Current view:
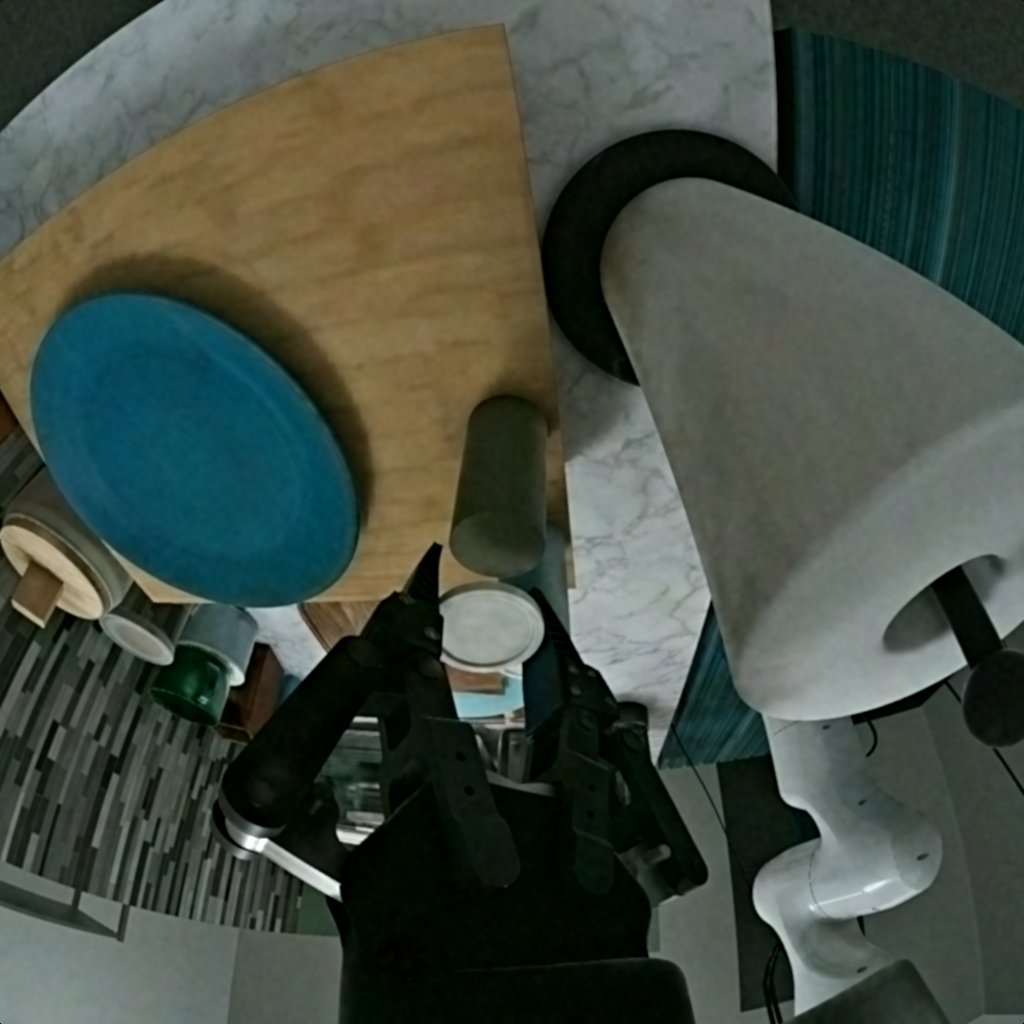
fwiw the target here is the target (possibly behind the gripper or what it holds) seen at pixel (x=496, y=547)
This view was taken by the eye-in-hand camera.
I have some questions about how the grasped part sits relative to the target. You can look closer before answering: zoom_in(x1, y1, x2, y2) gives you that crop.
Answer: zoom_in(340, 480, 600, 740)
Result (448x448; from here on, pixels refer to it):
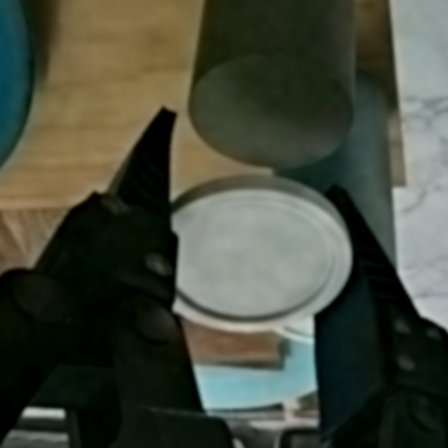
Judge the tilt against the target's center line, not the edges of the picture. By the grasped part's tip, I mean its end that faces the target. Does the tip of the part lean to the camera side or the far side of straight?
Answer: It leans to the far side, by 13°.
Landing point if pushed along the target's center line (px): [257, 134]
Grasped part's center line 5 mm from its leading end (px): [249, 266]
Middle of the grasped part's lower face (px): [248, 249]
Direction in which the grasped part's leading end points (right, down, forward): [-0.06, -0.51, 0.86]
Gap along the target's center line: 32.5 mm
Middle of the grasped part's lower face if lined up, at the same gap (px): [262, 233]
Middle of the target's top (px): [270, 116]
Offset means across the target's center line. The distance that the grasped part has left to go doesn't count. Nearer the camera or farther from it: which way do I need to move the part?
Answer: Nearer the camera.
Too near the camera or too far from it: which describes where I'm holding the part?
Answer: Too far from it.
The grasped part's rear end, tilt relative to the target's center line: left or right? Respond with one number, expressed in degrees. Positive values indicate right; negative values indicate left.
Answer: 4
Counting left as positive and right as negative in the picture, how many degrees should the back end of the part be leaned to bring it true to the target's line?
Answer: 4°
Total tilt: 14°
